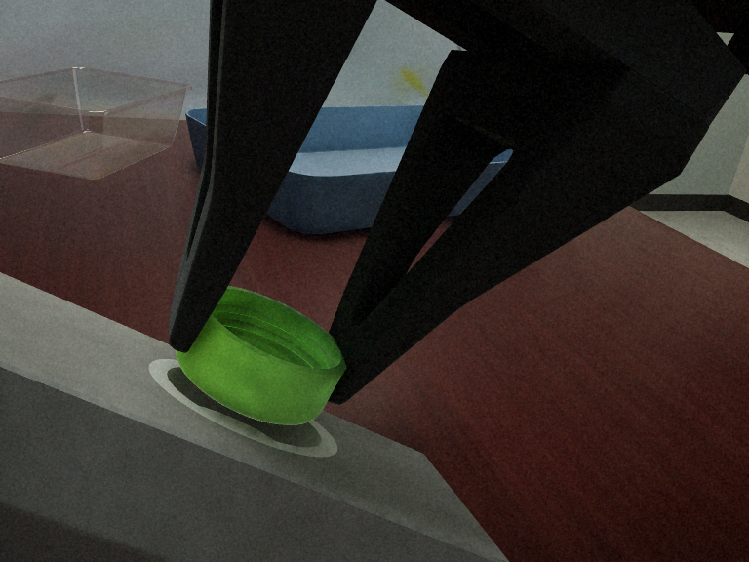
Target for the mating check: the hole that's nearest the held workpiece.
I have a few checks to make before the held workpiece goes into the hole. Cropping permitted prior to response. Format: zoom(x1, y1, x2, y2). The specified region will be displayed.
zoom(120, 220, 430, 530)
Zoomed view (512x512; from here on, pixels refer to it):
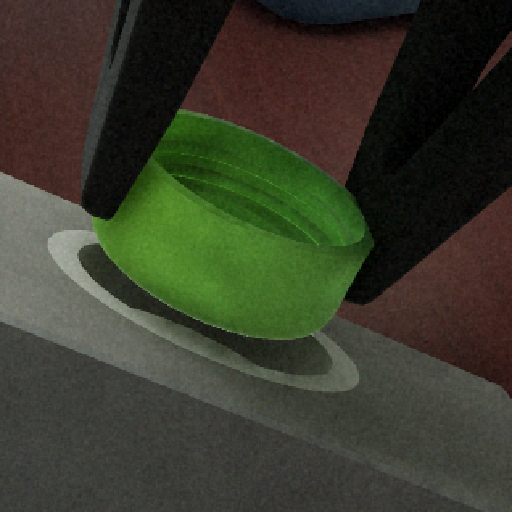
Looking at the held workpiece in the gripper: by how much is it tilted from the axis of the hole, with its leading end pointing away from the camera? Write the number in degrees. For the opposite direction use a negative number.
12
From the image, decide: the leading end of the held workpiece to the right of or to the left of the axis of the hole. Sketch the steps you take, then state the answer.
Leading end at [210, 267], hole at [208, 306]
Gap along the axis ≈ 4.0 mm
Pushed straight in, it lands at [195, 297]
Its miss has a component of 15.3 px to the left
Scale that way ≈ 8.55 px/mm
Offset = 15.3 / 8.55 = 1.8 mm
Answer: left
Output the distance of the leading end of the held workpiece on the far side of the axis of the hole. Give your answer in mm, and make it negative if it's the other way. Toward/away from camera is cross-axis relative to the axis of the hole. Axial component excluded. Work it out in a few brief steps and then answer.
Leading end at [210, 267], hole at [208, 306]
Gap along the axis ≈ 4.0 mm
Pushed straight in, it lands at [195, 297]
Its miss has a component of 2.8 px further from the camera
Scale that way ≈ 2.14 px/mm
Offset = 2.8 / 2.14 = 1.3 mm
Answer: 1.3
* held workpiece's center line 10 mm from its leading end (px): [247, 196]
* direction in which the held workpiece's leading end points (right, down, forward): [-0.47, 0.85, 0.23]
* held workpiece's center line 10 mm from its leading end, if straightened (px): [248, 191]
